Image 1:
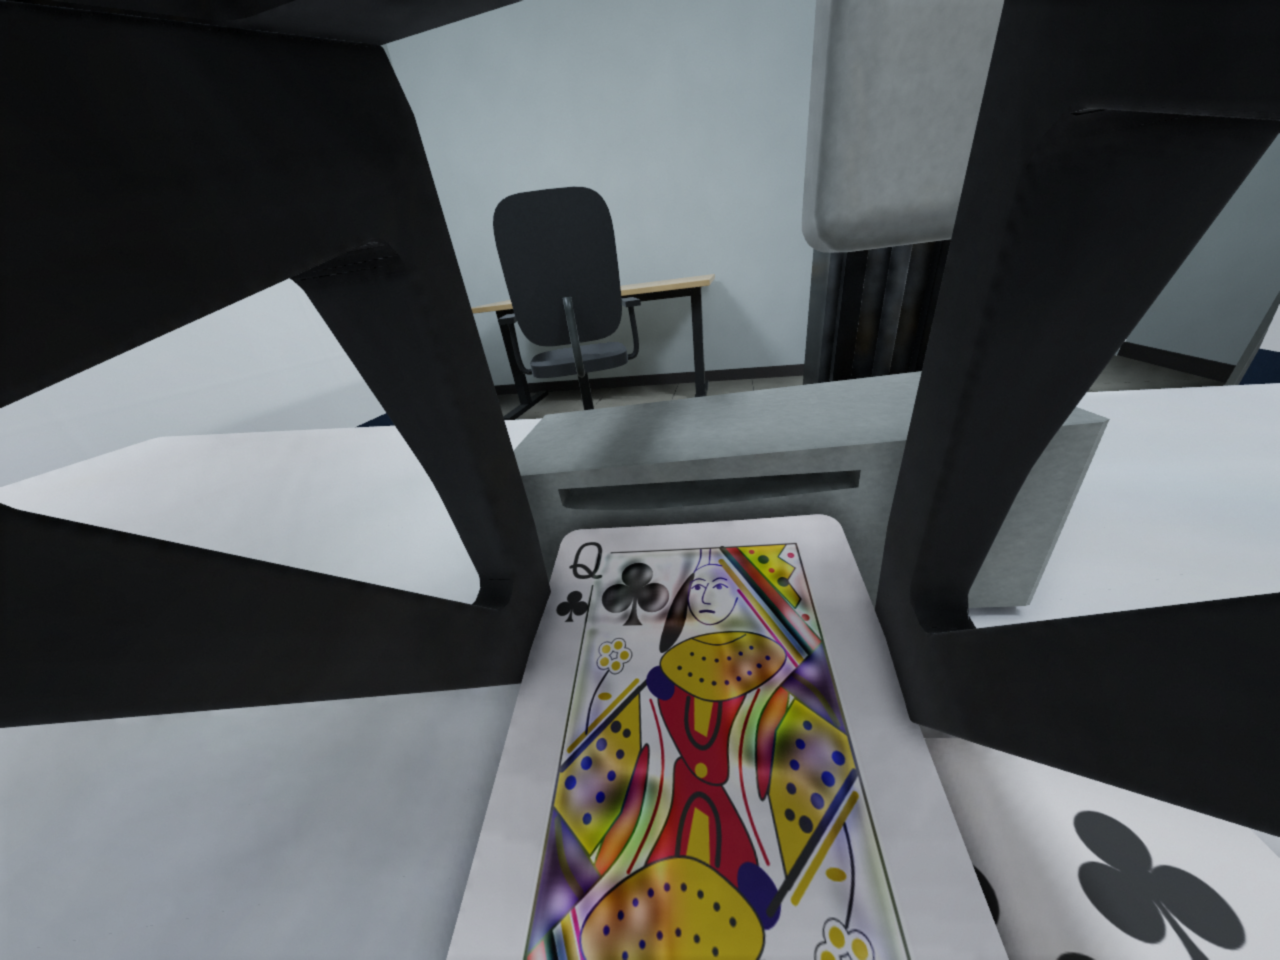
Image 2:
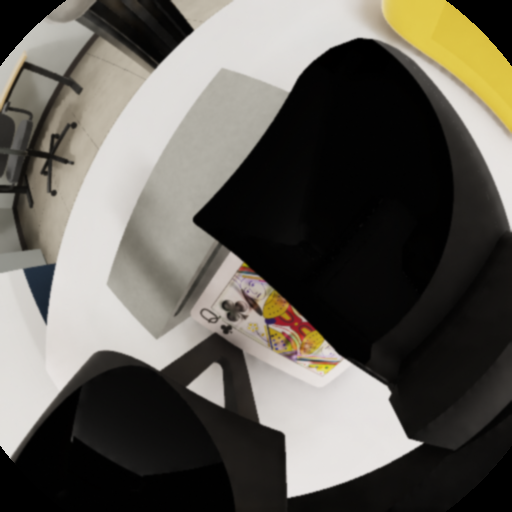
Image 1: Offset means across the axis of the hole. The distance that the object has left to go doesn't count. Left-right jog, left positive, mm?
-2 mm
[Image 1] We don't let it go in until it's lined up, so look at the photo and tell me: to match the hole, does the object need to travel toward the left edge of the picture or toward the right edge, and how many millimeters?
Toward the right edge, 2 mm
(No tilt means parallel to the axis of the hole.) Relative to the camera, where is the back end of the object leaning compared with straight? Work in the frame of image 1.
Away from the camera
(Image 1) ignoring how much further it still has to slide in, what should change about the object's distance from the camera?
make it closer
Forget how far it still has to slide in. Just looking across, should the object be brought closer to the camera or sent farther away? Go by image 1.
closer
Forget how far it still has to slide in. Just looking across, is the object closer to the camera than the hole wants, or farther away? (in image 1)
farther away
